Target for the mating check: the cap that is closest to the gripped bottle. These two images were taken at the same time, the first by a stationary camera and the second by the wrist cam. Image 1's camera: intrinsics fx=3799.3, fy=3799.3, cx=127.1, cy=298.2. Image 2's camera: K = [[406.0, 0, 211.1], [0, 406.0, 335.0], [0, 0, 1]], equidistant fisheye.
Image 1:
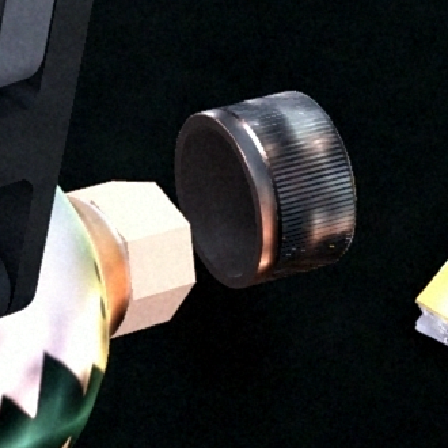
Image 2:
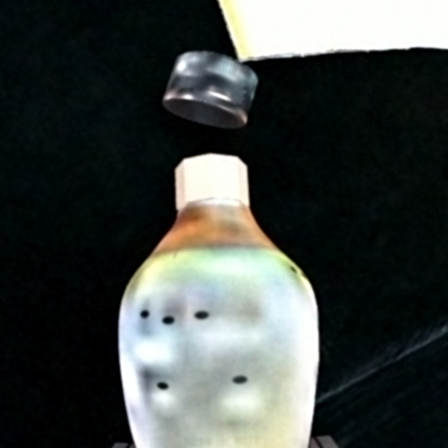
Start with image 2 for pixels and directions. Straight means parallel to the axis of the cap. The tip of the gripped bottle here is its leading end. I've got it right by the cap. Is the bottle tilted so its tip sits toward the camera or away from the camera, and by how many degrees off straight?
Tip away from the camera, 14°

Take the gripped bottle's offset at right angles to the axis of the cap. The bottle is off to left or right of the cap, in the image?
Right

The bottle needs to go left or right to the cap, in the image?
Left

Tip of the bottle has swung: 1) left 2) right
1

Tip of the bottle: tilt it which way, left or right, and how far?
16° to the right

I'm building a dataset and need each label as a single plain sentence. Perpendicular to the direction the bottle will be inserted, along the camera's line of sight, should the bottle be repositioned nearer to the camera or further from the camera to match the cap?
It should be repositioned further from the camera.

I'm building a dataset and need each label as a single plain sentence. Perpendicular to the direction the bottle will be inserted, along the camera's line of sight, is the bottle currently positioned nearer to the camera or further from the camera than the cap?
It is positioned nearer to the camera.

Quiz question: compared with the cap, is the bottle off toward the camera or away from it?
Toward it
